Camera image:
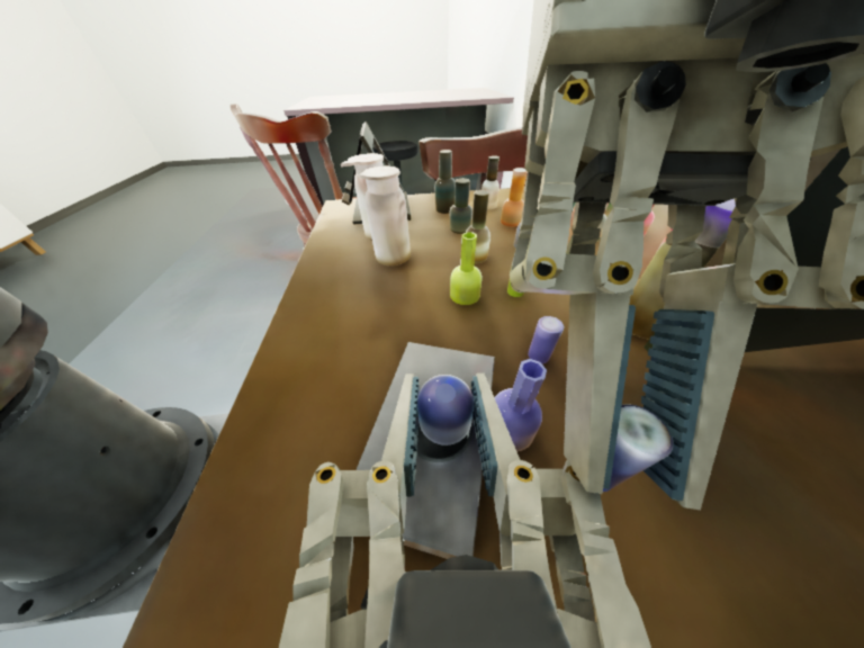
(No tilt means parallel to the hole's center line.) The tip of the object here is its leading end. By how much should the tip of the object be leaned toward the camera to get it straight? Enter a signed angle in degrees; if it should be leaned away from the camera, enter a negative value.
4°
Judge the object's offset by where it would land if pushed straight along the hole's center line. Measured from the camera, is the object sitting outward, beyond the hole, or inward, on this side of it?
Outward
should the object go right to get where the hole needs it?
no
